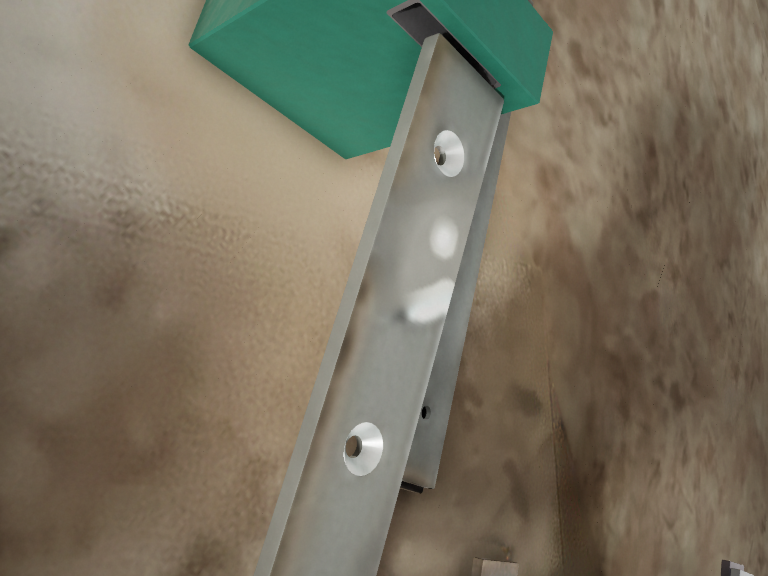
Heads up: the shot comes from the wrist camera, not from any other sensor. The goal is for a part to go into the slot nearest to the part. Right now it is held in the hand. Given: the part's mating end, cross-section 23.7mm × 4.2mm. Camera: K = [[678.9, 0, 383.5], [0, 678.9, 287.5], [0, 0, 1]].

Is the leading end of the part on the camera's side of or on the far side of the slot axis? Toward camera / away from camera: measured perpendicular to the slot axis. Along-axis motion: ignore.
far side

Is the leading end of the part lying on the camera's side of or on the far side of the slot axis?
far side

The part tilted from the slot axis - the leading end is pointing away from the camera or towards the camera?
towards

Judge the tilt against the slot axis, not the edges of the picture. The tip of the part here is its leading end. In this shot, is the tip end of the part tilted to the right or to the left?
It's tilted to the right.

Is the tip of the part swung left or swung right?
It's swung right.

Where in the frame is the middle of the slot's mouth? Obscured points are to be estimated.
[446, 50]

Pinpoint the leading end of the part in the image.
[466, 69]

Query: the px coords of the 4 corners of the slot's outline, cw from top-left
[390, 15], [418, 1], [498, 83], [470, 92]

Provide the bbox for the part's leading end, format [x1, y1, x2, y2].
[424, 30, 505, 103]

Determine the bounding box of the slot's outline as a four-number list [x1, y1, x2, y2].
[390, 1, 498, 92]

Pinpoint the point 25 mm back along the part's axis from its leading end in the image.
[436, 172]

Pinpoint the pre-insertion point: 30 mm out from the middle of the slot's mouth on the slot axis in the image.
[414, 175]

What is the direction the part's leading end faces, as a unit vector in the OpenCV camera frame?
[0.28, -0.92, 0.28]

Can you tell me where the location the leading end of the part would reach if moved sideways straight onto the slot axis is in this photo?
[444, 57]

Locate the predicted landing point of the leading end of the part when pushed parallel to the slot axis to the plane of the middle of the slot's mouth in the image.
[468, 62]
